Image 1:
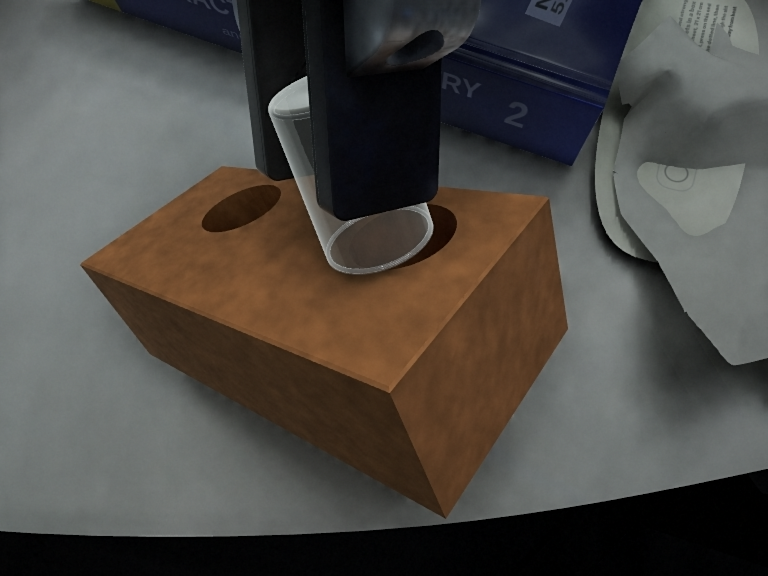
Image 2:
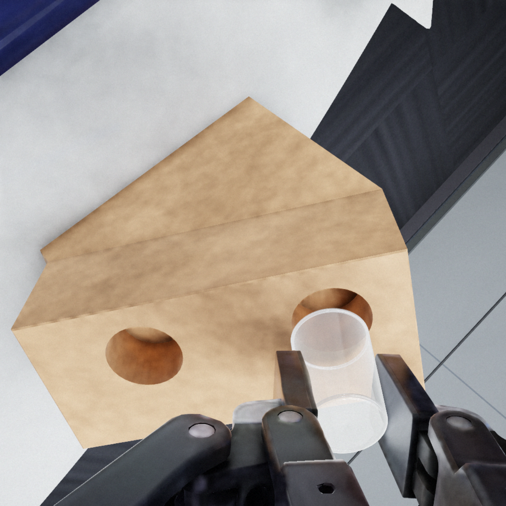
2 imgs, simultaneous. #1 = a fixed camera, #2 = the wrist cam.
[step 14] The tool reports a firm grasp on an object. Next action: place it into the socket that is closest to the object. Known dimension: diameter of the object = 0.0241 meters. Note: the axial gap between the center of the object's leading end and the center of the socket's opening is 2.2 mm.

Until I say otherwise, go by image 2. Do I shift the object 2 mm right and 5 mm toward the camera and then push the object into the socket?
Yes. It's already straight, so go ahead.
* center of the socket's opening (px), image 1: (401, 234)
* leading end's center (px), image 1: (379, 239)
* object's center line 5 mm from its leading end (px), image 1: (372, 220)
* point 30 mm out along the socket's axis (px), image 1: (357, 105)
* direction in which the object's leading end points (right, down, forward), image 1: [0.29, 0.76, 0.59]
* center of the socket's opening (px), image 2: (332, 321)
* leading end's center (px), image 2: (329, 339)
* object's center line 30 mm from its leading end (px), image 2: (343, 414)
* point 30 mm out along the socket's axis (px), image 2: (344, 393)
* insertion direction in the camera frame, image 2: [0.00, -0.53, 0.85]
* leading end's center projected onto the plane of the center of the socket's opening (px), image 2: (329, 334)
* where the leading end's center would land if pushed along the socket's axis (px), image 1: (382, 247)
